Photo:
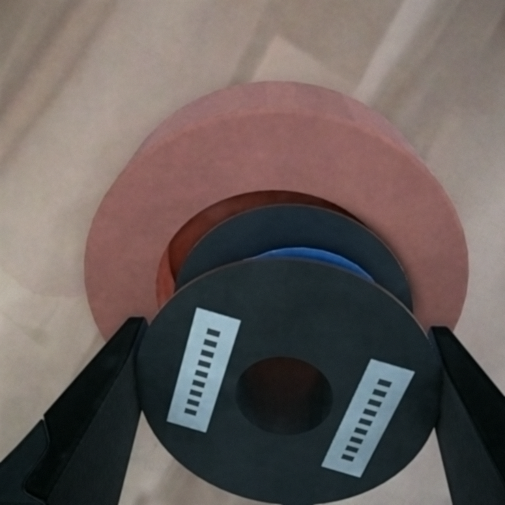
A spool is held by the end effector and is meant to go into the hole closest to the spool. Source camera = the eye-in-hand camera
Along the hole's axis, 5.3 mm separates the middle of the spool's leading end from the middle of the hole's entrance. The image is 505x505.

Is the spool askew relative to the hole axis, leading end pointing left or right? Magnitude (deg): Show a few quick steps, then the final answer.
Leading end at (289, 316)
30 mm back along its center line: (285, 379)
If it were straight, that would be at (293, 389)
The difference has a component of 8.3 px left
At about 4.05 px/mm, that's 8.3 / 4.05 = 2.0 mm
Its tail end leans asin(2.0 / 30) = 4° that way, so its leading end points right
Final answer: right, 4 deg
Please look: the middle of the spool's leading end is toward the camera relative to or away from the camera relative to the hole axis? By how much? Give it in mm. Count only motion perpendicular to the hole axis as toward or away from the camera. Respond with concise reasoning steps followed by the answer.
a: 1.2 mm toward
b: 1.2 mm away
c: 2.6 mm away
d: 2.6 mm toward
Leading end at (289, 316), hole at (273, 299)
Gap along the axis ≈ 5.3 mm
Pushed straight in, it lands at (289, 305)
Its miss has a component of 6.8 px away from the camera
Scale that way ≈ 2.65 px/mm
Offset = 6.8 / 2.65 = 2.6 mm
Final answer: c
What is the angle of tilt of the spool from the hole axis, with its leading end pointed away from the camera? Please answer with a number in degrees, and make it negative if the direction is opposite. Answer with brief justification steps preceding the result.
If it were straight, the spool would be seen about 37° from end-on
It's seen about 31° from end-on
Its tail end leans 37 - 31 = 6° toward the camera, so its leading end points away from the camera
Final answer: +6
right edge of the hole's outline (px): (393, 296)
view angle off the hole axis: 35 deg
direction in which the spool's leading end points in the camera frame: [0.11, -0.41, 0.91]
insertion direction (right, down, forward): [0.03, -0.50, 0.87]
